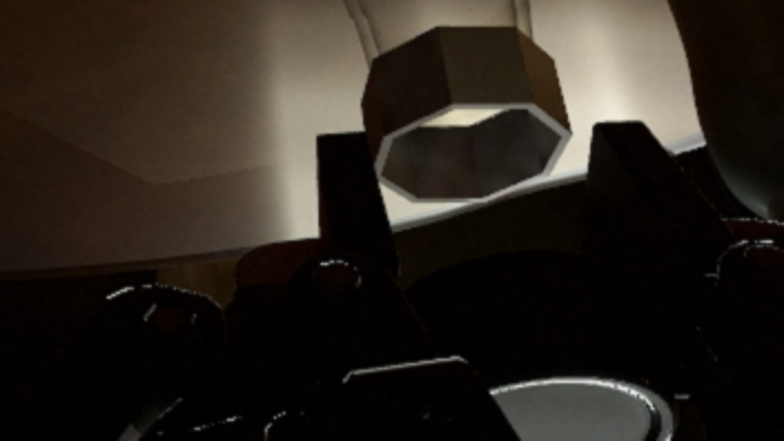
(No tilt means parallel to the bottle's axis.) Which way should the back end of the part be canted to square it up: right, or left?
It should be canted left.
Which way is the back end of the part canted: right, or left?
It's canted right.
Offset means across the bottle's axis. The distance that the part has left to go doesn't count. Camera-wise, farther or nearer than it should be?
Nearer
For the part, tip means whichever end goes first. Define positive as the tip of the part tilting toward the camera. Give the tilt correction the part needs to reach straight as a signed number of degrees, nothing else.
8
